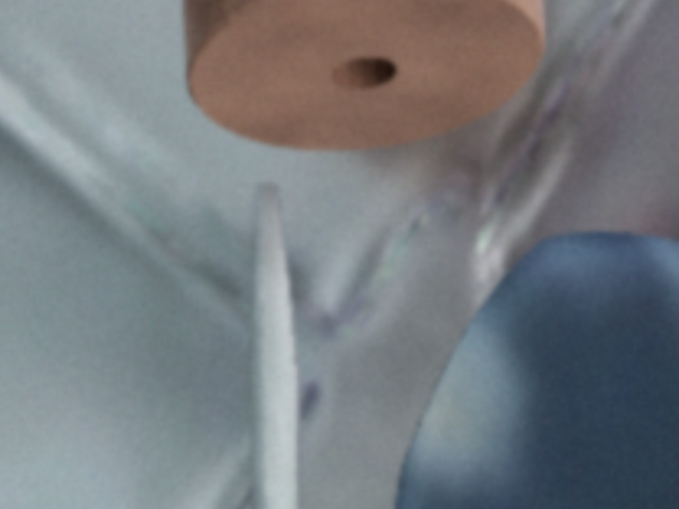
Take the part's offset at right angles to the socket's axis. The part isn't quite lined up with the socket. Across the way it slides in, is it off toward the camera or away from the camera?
away
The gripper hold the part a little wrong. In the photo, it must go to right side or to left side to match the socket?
Right side
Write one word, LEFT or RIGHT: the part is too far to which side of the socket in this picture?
LEFT
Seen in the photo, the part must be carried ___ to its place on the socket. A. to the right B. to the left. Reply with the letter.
A
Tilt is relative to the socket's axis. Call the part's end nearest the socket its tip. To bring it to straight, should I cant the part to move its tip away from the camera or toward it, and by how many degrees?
Tip toward the camera, 4.3°
